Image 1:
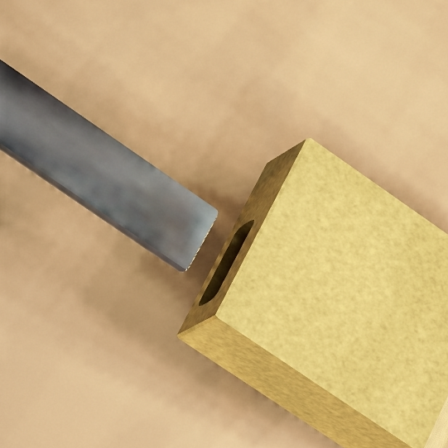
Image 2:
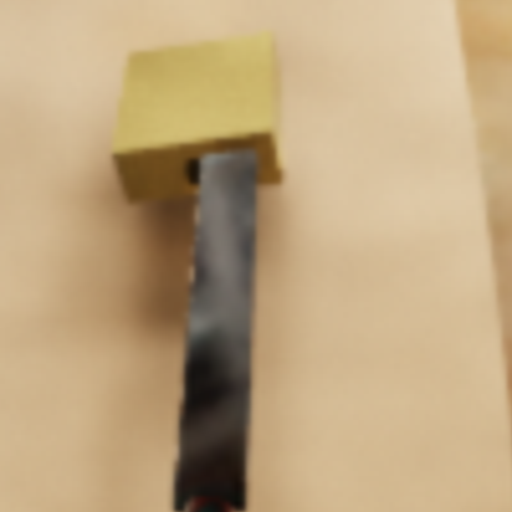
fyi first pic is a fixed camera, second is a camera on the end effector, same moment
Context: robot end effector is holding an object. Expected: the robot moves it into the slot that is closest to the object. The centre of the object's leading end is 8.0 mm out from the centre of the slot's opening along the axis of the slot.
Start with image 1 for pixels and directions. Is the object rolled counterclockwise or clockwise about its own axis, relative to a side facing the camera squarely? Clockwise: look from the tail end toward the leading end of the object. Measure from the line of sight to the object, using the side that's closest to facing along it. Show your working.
Across its leading end, its midline runs from (184, 274) to (218, 212)
Square to the camera, that would run from (180, 274) to (223, 211)
So it's rolled about 24° counterclockwise
Final answer: counterclockwise
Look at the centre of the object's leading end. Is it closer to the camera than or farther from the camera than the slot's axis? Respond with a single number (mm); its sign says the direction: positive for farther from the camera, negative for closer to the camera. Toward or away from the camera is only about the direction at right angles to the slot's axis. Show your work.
Image 1: leading end at (201, 243), slot at (226, 262)
Image 2: leading end at (229, 156), slot at (221, 168)
Let g be the gap along the axis, d the offset away from image 1's camera, and s the offset downward in image 1
s ≈ -0.4 mm
In image 1 it looks 5.3 mm out along the axis: 0.97 g + 0.24 d = 5.3
In image 2 it looks -2.9 mm out along the axis: 0.61 g + 0.78 d + 0.17 s = -2.9
Solving: g = 7.9 mm, d = -9.8 mm
Final answer: -9.8
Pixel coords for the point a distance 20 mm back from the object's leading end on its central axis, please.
(105, 177)
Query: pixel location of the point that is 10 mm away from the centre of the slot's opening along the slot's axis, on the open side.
(180, 231)
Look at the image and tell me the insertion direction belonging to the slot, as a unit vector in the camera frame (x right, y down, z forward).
[0.78, 0.55, 0.30]
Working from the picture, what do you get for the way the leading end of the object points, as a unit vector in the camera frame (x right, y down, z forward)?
[0.78, 0.55, 0.31]
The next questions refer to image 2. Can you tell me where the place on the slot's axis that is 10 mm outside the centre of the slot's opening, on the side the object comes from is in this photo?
(220, 194)
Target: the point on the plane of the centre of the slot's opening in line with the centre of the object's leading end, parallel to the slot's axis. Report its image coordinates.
(230, 135)
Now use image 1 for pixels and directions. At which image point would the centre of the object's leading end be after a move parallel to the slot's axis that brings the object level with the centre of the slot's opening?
(239, 268)
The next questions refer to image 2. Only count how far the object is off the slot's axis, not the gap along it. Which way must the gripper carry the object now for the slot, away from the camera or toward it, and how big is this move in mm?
Away from the camera, 9.8 mm.
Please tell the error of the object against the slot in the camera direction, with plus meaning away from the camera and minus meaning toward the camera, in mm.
-9.8 mm
